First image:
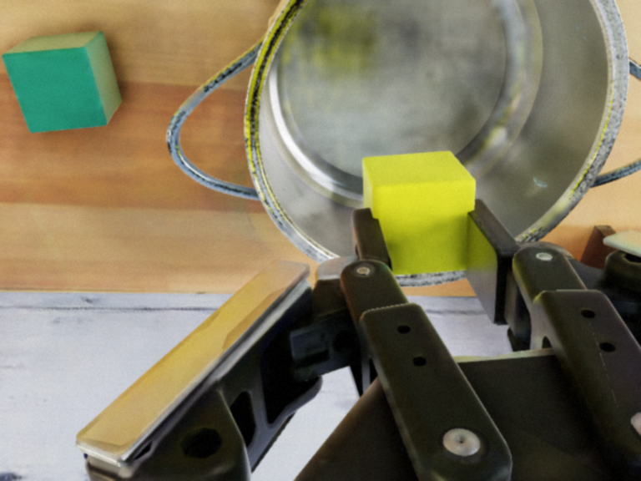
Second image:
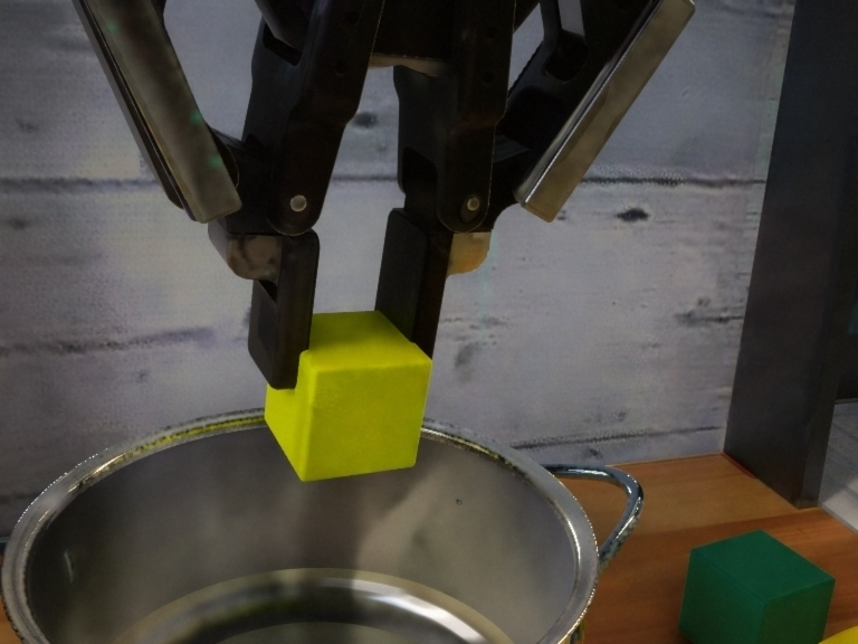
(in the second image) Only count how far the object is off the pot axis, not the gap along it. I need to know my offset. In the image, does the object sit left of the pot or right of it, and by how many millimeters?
Right of it, 5.9 mm
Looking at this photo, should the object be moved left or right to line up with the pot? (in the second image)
It should be moved left.
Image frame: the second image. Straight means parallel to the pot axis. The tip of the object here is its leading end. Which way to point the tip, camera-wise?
Toward the camera.
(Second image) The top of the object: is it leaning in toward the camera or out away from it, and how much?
In toward the camera, 5 degrees
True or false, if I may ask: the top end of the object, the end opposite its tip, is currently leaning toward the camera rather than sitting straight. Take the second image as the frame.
True
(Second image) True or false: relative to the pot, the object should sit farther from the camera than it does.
False
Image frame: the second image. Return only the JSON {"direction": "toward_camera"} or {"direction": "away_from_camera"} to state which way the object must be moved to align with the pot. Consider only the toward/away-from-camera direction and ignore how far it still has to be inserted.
{"direction": "toward_camera"}
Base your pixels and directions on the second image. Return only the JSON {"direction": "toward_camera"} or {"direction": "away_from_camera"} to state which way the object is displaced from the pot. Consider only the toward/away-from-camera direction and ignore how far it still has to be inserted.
{"direction": "away_from_camera"}
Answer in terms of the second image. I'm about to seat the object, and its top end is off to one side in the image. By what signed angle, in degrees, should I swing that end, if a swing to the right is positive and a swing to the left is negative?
-6°
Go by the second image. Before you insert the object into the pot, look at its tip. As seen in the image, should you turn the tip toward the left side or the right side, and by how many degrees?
The right side, 6 degrees
